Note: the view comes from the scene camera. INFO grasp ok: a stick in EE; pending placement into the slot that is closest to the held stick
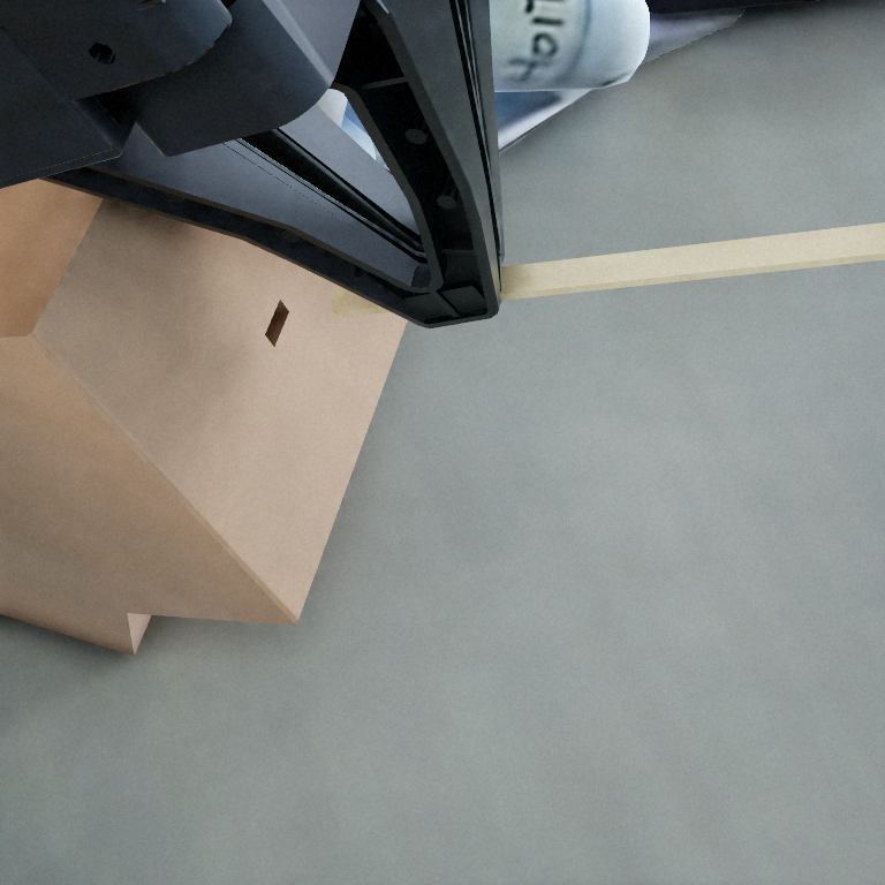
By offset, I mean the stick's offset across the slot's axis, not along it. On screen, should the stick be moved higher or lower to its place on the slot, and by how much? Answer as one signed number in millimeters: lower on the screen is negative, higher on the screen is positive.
-3.0 mm
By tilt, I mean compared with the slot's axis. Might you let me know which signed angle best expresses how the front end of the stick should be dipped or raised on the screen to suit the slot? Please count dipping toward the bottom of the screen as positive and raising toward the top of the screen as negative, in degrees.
-3°
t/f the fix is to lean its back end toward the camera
true
